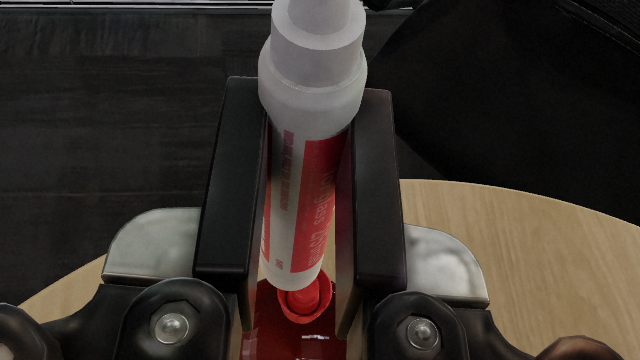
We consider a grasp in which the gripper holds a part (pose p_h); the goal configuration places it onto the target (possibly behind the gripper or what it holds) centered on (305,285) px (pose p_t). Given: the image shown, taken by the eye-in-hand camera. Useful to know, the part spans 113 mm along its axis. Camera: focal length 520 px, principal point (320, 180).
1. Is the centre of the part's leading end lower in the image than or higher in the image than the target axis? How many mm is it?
3 mm higher
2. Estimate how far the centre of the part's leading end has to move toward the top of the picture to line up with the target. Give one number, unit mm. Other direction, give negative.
-3
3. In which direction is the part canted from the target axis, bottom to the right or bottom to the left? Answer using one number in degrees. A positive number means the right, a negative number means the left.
-0.6
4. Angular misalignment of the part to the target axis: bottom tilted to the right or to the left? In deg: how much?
0.6° left
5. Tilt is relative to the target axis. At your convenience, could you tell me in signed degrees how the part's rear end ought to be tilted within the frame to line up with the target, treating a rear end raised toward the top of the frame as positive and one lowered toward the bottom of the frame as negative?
-2.8°
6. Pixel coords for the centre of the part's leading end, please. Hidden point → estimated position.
(290, 262)
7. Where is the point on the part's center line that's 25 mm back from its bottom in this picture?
(294, 230)
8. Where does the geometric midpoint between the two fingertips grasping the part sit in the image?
(306, 118)
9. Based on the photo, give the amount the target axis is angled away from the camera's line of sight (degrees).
14.4
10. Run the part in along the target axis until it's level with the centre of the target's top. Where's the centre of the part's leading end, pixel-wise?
(289, 276)
